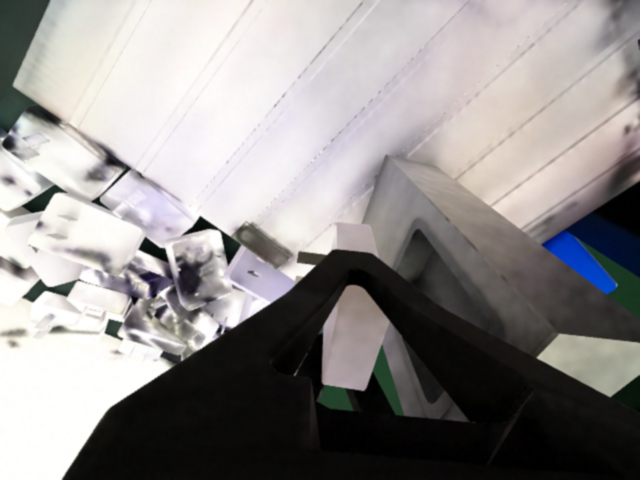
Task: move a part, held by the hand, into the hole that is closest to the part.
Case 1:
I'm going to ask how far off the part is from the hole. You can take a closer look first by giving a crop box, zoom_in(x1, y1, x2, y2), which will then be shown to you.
zoom_in(200, 130, 550, 480)
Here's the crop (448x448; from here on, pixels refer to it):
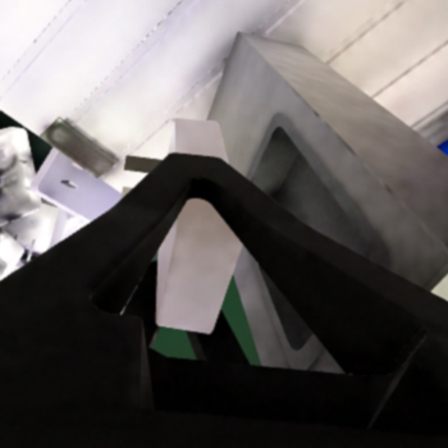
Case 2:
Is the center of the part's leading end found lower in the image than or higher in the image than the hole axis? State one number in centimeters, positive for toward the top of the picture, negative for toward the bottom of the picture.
0.1
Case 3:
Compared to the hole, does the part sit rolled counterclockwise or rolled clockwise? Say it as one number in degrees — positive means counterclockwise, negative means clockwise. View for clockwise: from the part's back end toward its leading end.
1
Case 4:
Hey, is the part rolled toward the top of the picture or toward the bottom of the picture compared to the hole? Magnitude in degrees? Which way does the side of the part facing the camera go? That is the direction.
up, 1°
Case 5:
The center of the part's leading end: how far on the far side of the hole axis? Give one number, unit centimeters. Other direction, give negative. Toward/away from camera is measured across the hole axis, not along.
0.0
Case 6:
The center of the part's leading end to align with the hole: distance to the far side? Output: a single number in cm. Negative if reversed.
0.0
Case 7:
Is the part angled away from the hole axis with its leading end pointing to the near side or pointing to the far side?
near side
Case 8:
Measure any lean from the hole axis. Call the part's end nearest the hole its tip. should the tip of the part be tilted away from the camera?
yes
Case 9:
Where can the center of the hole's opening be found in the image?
(285, 225)
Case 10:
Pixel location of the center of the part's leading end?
(214, 215)
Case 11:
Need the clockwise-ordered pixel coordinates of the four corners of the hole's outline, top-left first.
(278, 121), (375, 253), (294, 357), (236, 210)
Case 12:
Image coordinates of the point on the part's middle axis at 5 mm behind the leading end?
(198, 212)
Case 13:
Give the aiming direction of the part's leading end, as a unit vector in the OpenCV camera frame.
[0.99, 0.13, 0.03]
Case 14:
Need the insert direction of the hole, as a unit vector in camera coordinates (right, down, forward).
[0.97, 0.15, 0.19]
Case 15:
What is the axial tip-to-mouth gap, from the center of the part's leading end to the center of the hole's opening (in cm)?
2.3 cm
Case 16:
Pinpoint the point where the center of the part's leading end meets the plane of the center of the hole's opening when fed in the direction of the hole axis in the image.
(285, 223)
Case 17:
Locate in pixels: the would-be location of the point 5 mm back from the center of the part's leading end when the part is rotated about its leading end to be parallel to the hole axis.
(198, 213)
